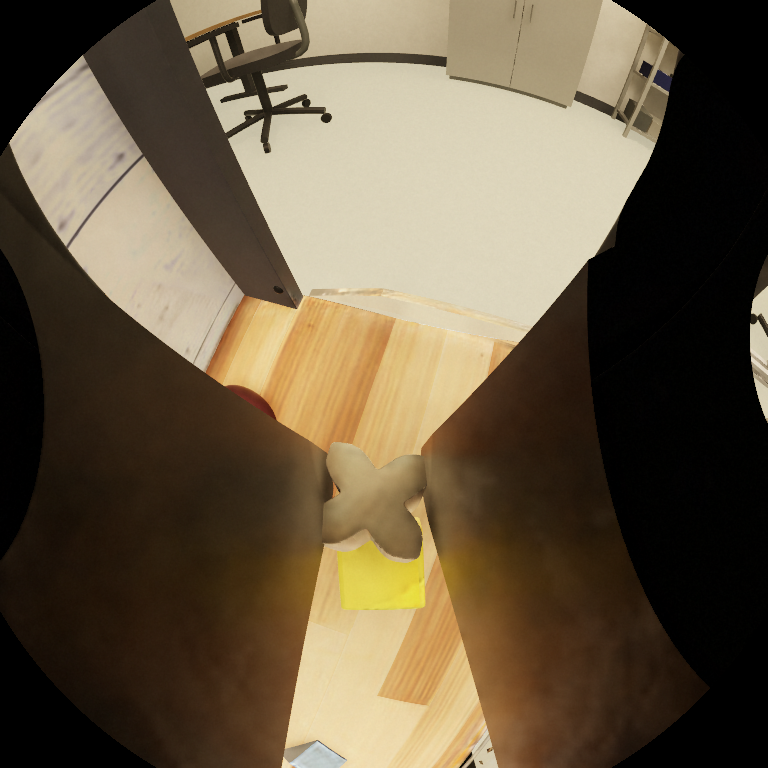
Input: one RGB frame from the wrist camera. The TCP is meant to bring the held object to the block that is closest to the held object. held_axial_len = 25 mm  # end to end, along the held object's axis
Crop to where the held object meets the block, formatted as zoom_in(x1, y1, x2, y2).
zoom_in(250, 370, 550, 670)
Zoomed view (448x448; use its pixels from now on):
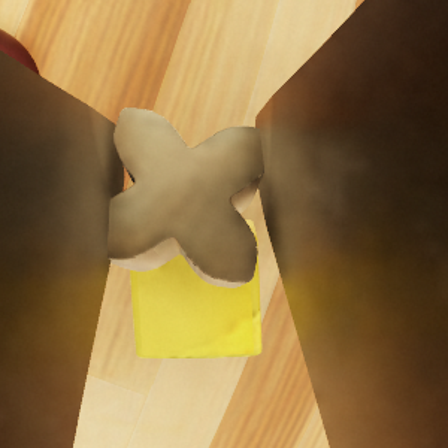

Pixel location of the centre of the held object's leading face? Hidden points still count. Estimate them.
x=187, y=220

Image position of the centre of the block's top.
x=194, y=302

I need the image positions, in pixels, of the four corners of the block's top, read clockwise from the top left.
x=126, y=240, x=256, y=235, x=261, y=356, x=135, y=359

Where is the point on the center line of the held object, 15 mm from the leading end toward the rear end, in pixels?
x=184, y=205

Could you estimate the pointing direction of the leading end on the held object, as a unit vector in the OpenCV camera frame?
[0.01, 0.57, 0.82]

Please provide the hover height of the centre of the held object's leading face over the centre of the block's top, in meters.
0.0092

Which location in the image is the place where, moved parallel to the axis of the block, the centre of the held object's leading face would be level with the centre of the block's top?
x=190, y=215

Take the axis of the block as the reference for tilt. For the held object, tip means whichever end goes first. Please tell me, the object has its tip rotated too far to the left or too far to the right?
Too far to the left.

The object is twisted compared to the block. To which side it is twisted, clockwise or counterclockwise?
Clockwise

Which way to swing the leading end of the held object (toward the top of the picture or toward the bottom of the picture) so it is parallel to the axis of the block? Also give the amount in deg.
18 degrees up

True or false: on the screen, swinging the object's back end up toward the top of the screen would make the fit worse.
True

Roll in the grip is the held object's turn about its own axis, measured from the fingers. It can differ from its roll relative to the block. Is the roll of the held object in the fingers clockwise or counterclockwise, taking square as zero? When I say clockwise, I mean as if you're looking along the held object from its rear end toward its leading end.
Clockwise

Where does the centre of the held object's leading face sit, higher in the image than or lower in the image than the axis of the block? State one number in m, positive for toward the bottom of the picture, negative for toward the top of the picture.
-0.0201

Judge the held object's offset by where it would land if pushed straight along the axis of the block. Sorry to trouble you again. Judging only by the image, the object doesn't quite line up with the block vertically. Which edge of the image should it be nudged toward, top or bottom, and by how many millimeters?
Bottom, 20.1 mm
